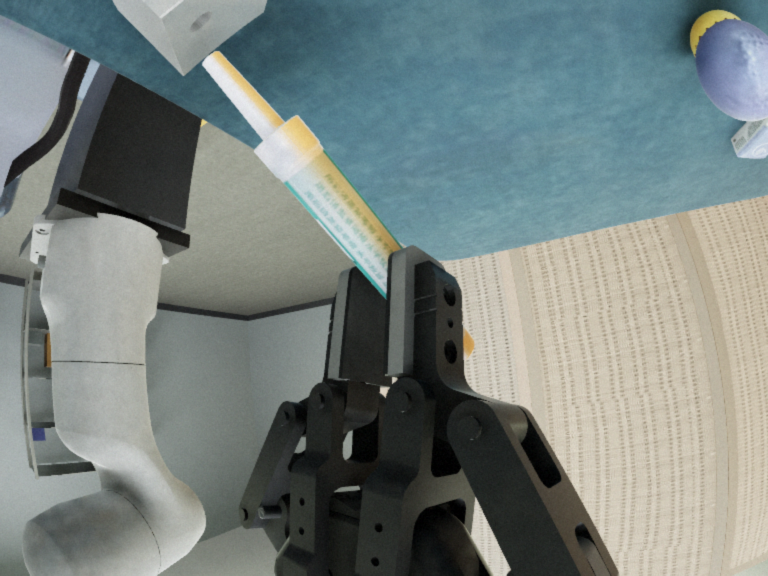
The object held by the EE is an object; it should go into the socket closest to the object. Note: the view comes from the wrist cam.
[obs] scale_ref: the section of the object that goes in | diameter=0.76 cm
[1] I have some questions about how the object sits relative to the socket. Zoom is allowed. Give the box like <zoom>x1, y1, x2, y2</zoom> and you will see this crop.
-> <zoom>110, 0, 270, 160</zoom>
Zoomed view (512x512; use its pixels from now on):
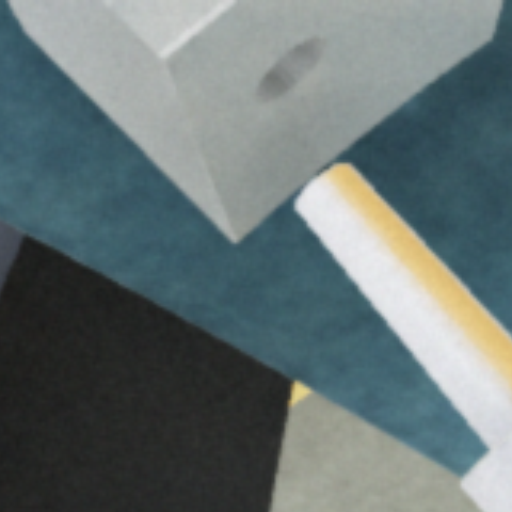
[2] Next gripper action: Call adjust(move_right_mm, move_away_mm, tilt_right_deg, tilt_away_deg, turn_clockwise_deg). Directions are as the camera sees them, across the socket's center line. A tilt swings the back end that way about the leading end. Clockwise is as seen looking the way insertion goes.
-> adjust(5.3, 4.3, 3, 3, 0)
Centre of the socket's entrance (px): (290, 70)
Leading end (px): (322, 185)
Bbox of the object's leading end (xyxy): [294, 161, 349, 209]
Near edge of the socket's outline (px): (280, 58)
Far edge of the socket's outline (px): (300, 80)
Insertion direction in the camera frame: [-0.61, -0.62, -0.50]
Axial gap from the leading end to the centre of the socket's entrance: 12.7 mm
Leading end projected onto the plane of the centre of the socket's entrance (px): (235, 99)
